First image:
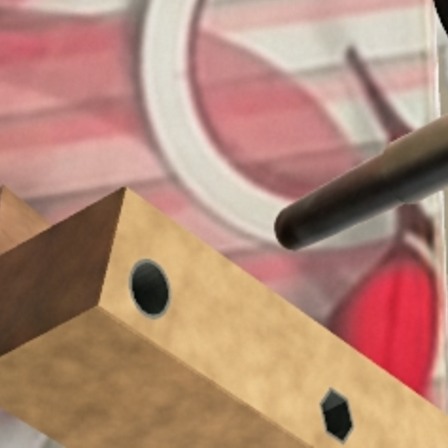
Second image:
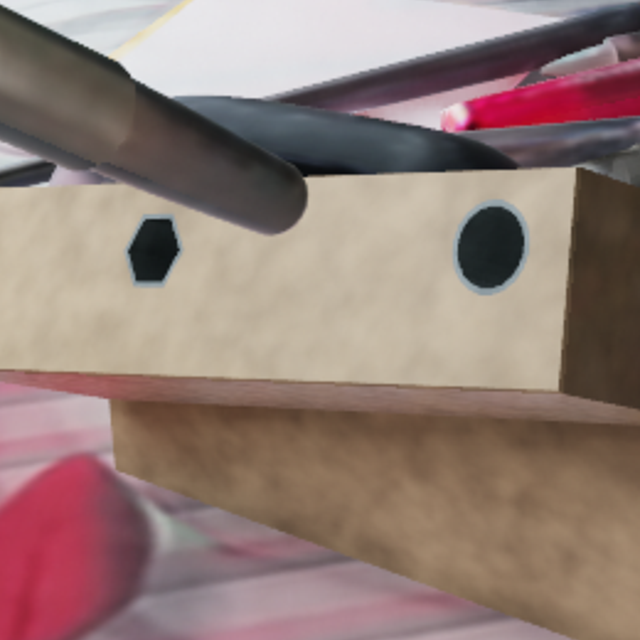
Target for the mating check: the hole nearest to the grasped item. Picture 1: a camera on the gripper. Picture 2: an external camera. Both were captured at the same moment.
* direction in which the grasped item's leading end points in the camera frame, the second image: [0.53, 0.38, 0.76]
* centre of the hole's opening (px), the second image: [490, 247]
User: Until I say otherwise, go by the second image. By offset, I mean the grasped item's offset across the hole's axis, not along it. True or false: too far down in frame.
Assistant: True
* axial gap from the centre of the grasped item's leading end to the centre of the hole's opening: 26.1 mm
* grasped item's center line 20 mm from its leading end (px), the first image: [376, 186]
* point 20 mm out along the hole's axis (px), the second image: [357, 209]
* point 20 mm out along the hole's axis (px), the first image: [242, 239]
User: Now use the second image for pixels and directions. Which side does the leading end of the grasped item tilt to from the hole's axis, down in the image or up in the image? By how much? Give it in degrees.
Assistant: down, 6°
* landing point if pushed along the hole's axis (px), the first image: [164, 295]
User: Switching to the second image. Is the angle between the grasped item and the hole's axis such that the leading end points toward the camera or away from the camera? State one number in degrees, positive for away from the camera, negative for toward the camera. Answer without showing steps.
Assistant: 3
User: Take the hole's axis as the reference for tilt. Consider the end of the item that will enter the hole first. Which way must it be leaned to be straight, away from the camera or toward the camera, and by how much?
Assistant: Toward the camera, 3°
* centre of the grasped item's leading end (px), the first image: [286, 231]
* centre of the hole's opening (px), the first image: [150, 288]
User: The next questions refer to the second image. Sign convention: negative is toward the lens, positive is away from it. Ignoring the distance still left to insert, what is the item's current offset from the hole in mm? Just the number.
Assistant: 3.0
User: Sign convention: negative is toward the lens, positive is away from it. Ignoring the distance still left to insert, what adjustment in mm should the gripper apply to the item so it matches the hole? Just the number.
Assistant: -3.0
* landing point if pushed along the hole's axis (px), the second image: [463, 252]
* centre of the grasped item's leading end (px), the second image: [284, 203]
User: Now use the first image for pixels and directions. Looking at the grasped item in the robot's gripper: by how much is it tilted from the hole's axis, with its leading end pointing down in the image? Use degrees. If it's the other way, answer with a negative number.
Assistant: -1
